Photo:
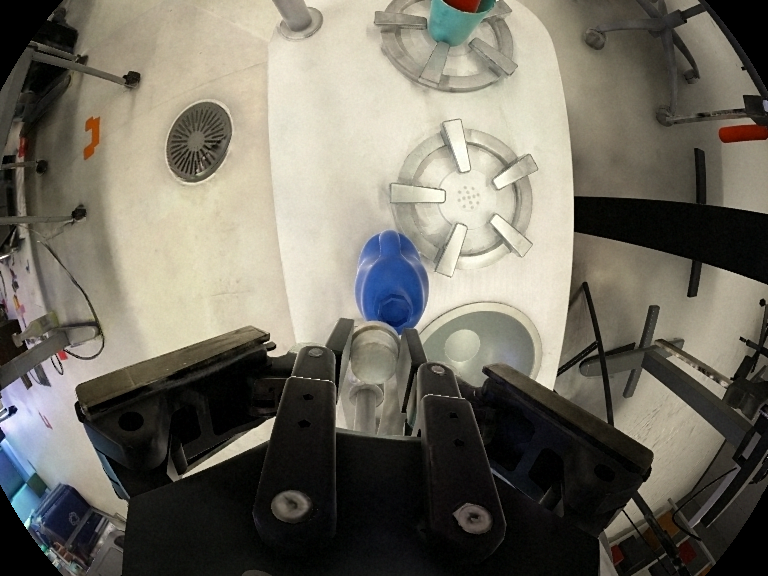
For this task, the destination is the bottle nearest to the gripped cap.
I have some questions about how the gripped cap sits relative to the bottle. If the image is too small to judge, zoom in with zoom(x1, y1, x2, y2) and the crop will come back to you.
zoom(330, 280, 450, 400)
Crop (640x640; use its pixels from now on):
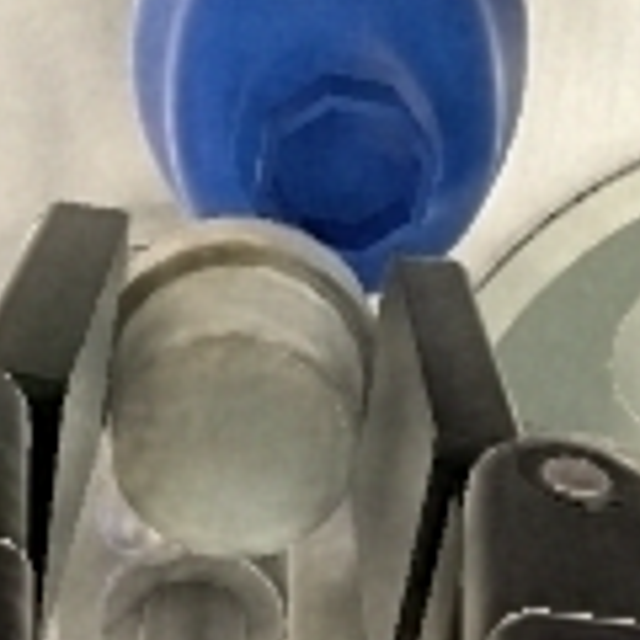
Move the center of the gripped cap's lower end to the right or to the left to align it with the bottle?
right
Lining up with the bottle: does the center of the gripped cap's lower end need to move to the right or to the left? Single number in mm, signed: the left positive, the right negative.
-11.3
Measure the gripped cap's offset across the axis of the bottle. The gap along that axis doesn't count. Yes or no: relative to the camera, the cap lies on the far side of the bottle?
Yes
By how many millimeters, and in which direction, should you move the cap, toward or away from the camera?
3.3 mm toward the camera
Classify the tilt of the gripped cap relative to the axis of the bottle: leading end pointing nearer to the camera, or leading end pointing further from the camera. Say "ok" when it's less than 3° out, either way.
further
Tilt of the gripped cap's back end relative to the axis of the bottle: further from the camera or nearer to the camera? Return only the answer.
nearer
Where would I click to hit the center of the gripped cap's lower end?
(238, 347)
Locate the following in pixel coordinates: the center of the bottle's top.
(346, 182)
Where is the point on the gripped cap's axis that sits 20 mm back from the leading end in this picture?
(233, 432)
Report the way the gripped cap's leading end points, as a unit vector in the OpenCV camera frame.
[-0.01, -0.14, 0.99]
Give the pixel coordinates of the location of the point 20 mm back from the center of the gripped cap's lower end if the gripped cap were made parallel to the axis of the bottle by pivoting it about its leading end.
(234, 463)
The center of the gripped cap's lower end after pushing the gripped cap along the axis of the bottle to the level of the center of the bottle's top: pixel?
(243, 215)
